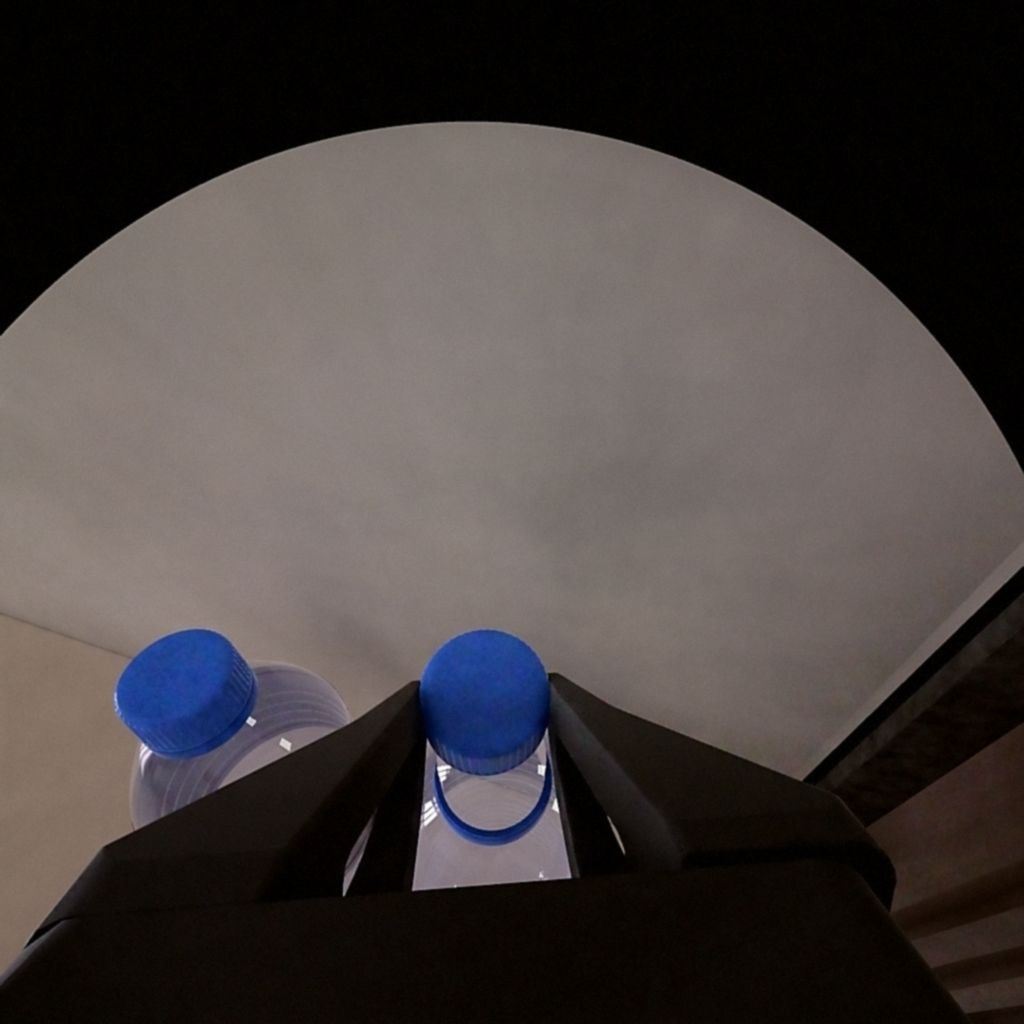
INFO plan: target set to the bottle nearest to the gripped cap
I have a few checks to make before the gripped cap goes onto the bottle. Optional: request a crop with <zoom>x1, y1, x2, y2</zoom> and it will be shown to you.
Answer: <zoom>370, 580, 620, 830</zoom>
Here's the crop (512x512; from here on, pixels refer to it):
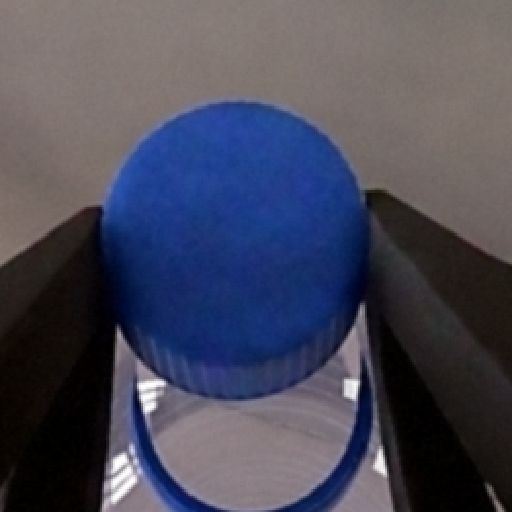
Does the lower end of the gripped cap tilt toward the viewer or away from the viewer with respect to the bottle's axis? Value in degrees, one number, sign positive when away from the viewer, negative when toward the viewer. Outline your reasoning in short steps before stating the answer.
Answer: If it were straight, the gripped cap would be seen about 26° from end-on
It's seen about 19° from end-on
Its upper end leans 26 - 19 = 7° toward the viewer, so its lower end points away from the viewer
Answer: 7
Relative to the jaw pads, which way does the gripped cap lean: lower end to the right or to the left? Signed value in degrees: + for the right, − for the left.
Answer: 0
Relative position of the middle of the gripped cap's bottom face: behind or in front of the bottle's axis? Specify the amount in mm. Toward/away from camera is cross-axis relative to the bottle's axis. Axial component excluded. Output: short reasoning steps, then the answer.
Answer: Lower end at (237, 261), bottle at (249, 358)
Gap along the axis ≈ 8.2 mm
Pushed straight on, it lands at (239, 293)
Its miss has a component of 64.8 px away from the viewer
Scale that way ≈ 8.53 px/mm
Offset = 64.8 / 8.53 = 7.6 mm
Answer: Behind, 7.6 mm
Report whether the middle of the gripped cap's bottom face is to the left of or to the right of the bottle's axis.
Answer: Left
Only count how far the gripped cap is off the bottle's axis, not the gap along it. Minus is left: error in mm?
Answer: -0.6 mm
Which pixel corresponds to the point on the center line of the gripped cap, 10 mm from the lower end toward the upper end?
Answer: (235, 229)
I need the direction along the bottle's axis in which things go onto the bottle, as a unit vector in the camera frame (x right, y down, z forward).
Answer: [0.00, 0.73, 0.69]
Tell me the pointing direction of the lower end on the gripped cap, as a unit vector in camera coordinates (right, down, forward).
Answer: [-0.01, 0.63, 0.77]
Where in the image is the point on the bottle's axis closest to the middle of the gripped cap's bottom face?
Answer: (247, 327)
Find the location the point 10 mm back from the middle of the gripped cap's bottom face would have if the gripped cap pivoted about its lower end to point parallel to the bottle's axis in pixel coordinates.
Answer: (234, 218)
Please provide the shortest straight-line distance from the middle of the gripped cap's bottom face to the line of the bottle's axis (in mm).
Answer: 7.6 mm
